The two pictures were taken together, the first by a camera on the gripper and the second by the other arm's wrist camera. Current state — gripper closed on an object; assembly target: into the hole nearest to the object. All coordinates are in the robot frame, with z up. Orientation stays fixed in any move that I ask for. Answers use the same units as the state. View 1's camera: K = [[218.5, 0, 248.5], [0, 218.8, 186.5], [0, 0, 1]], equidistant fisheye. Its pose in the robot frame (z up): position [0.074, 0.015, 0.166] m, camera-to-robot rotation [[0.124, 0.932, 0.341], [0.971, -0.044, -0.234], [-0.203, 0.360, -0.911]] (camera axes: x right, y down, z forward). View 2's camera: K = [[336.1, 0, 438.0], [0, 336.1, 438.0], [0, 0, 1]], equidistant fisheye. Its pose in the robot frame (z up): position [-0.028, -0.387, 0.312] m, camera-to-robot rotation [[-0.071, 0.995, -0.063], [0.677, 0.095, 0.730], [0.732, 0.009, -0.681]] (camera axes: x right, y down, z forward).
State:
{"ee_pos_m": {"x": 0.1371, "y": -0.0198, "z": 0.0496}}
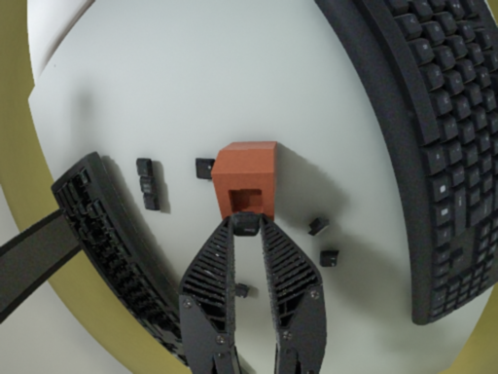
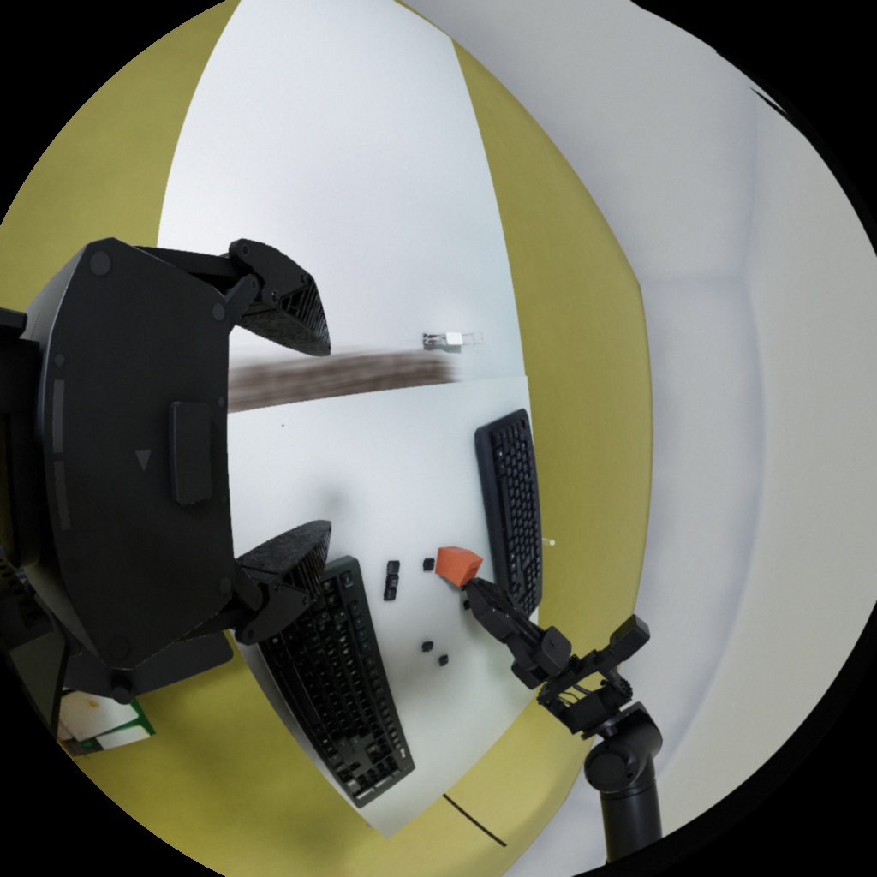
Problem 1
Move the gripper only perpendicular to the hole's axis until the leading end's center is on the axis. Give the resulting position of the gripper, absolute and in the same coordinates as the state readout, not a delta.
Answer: {"x": 0.1275, "y": -0.0179, "z": 0.0528}
